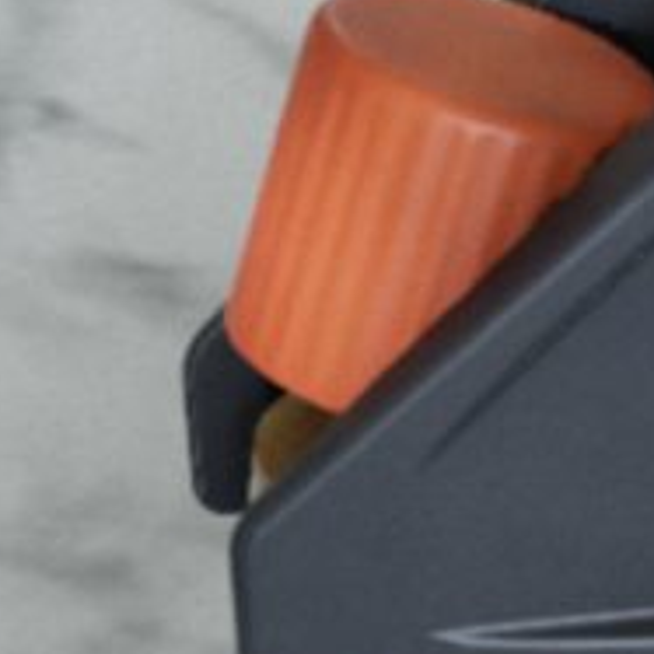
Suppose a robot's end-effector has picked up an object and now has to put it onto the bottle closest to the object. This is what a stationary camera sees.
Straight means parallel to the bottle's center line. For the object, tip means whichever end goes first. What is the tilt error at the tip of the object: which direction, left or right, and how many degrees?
Left, 11°
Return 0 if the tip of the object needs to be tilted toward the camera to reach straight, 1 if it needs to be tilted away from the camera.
1
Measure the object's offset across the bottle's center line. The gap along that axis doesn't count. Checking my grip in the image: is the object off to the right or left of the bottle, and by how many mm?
Left, 1.0 mm
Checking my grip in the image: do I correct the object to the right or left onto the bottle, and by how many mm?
Right, 1.0 mm
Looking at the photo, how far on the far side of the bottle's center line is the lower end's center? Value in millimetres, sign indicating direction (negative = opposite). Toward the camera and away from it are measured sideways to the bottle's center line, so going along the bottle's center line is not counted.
2.1
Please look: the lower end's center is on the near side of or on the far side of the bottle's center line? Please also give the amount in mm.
far side, 2.1 mm
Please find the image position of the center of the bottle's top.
[414, 448]
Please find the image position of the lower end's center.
[405, 363]
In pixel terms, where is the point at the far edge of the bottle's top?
[420, 365]
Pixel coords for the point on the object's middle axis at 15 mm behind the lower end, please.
[465, 151]
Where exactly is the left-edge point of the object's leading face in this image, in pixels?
[223, 318]
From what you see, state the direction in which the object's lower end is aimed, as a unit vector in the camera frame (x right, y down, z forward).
[-0.29, 0.90, 0.34]
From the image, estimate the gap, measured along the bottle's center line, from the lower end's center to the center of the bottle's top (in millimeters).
5.0 mm
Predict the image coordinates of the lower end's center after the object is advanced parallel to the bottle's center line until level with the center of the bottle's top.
[400, 430]
